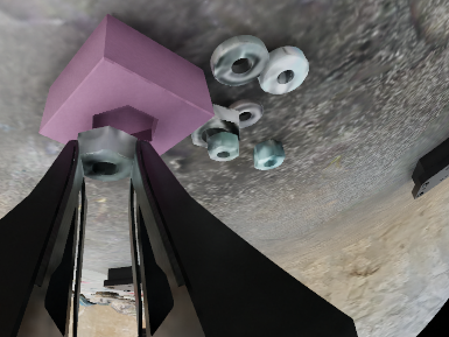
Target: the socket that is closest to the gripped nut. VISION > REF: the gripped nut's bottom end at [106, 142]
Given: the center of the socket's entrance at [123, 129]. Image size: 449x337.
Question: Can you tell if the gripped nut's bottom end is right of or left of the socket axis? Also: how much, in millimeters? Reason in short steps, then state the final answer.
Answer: Leading end at [106, 142], socket at [123, 129]
Gap along the axis ≈ 5.8 mm
Pushed straight in, it lands at [107, 129]
Its miss has a component of 16.0 px left
Scale that way ≈ 2.9 px/mm
Offset = 16.0 / 2.9 = 5.5 mm
Final answer: Left, 5.5 mm

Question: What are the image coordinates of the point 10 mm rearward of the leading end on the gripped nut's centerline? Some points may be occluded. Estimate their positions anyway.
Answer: [104, 168]

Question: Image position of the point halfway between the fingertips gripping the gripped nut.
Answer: [105, 156]

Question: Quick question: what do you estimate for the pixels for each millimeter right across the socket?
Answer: 2.9

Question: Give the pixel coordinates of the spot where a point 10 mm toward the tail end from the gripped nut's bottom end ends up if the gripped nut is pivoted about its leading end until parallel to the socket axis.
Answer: [105, 168]
